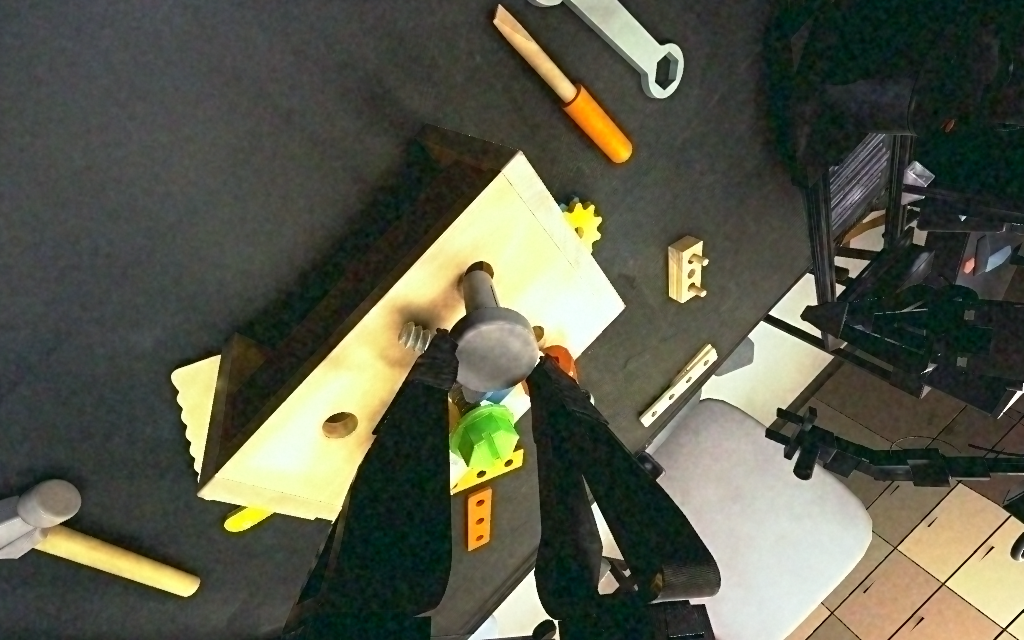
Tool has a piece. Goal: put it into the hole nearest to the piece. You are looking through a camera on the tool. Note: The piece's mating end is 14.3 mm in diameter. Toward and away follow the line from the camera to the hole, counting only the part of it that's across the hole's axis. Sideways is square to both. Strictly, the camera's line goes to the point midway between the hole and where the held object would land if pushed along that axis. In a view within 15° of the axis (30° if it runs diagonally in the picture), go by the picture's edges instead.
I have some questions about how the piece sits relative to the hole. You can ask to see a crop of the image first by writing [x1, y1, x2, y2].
[420, 210, 580, 370]
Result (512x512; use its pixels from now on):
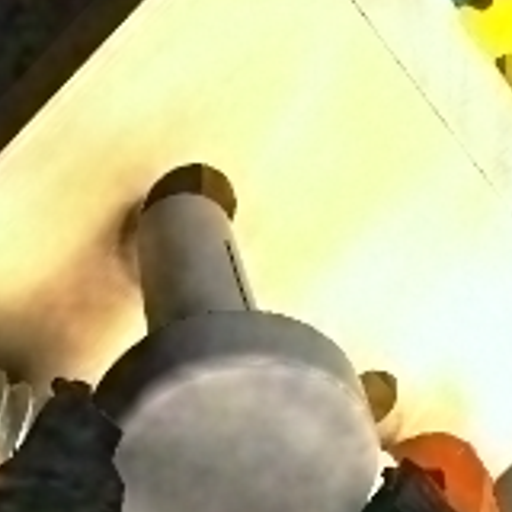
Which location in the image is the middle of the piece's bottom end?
(183, 235)
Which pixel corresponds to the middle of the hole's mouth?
(189, 212)
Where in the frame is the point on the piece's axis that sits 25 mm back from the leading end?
(205, 331)
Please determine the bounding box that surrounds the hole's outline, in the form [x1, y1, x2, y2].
[141, 164, 235, 259]
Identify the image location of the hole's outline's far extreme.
(219, 241)
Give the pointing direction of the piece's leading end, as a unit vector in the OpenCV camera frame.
[-0.18, -0.56, 0.81]
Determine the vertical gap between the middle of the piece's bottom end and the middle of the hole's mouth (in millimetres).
6
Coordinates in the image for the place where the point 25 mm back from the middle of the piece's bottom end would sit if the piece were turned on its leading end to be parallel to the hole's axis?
(263, 312)
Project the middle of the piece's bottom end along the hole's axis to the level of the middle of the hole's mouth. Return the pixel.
(166, 219)
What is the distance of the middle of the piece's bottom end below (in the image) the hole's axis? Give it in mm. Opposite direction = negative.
3
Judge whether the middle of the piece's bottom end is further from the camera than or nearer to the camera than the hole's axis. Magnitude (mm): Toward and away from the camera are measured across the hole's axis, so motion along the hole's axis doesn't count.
2 mm nearer
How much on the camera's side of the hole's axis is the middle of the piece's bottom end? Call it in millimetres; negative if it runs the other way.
2
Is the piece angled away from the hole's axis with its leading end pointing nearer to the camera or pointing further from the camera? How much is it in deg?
9.0° further
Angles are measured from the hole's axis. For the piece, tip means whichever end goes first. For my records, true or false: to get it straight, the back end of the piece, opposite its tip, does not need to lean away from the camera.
False
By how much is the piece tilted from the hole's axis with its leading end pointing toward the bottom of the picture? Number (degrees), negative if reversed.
-15.9
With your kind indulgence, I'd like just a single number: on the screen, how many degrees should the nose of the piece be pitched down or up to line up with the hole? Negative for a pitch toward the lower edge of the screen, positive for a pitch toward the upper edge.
-15.9°
